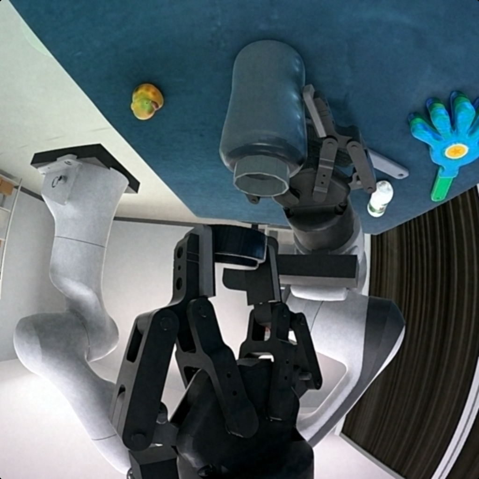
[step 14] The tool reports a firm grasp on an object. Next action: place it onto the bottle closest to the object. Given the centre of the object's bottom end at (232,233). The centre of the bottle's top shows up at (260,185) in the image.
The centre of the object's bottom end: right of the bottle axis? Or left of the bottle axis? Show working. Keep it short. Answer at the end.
Leading end at (232,233), bottle at (260,185)
Gap along the axis ≈ 32.2 mm
Pushed straight on, it lands at (239,184)
Its miss has a component of 21.3 px left
Scale that way ≈ 1.57 px/mm
Offset = 21.3 / 1.57 = 13.6 mm
Final answer: Left
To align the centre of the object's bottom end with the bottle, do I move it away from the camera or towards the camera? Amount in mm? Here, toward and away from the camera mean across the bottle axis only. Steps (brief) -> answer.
Leading end at (232,233), bottle at (260,185)
Gap along the axis ≈ 32.2 mm
Pushed straight on, it lands at (239,184)
Its miss has a component of 1.1 px away from the camera
Scale that way ≈ 0.64 px/mm
Offset = 1.1 / 0.64 = 1.7 mm
Final answer: Towards, 1.7 mm
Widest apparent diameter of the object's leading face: 69 px
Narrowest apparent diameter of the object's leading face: 16 px
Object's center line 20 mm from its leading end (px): (228,266)
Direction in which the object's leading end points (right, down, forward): [0.12, -0.97, 0.20]
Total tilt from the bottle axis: 1°
